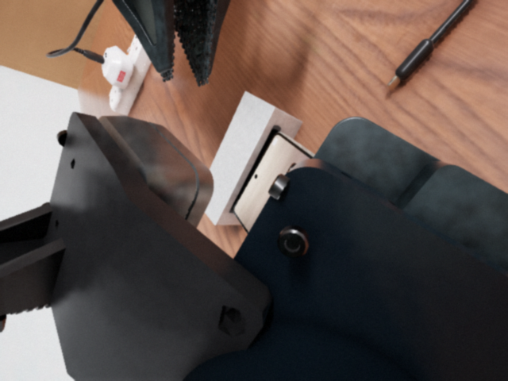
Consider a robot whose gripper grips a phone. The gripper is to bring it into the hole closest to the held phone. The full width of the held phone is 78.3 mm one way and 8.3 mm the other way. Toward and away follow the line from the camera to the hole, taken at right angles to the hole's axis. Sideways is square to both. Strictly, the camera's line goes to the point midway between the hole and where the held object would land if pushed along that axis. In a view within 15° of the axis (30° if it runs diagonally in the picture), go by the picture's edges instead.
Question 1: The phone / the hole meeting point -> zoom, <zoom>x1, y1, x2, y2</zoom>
<zoom>180, 50, 370, 240</zoom>
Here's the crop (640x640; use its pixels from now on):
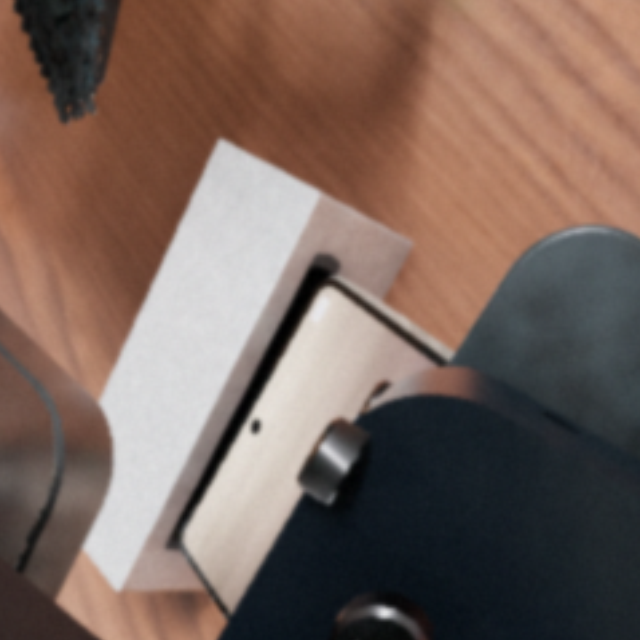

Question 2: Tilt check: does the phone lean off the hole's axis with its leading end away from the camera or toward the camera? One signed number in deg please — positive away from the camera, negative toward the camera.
7

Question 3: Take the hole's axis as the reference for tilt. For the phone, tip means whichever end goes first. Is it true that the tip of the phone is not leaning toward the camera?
Yes

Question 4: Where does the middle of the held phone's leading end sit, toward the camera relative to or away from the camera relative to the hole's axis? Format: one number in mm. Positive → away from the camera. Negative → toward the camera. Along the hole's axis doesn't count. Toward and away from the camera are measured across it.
-5.0

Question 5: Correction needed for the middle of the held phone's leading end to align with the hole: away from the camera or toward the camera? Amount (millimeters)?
Away, 5.0 mm

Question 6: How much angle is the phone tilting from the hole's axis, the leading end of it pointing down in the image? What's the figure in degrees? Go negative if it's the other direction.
-5

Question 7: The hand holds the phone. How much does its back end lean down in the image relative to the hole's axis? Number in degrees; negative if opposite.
5

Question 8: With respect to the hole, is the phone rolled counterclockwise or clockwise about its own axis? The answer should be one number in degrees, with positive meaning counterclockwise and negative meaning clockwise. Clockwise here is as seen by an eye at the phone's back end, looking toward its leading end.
0
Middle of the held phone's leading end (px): (256, 415)
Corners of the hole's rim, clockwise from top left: (311, 264), (335, 275), (194, 541), (169, 539)
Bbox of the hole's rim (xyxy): [169, 264, 335, 541]
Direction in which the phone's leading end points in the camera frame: [-0.47, -0.56, 0.69]
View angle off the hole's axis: 50°
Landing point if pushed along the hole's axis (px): (240, 402)
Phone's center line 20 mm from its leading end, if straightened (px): (308, 459)
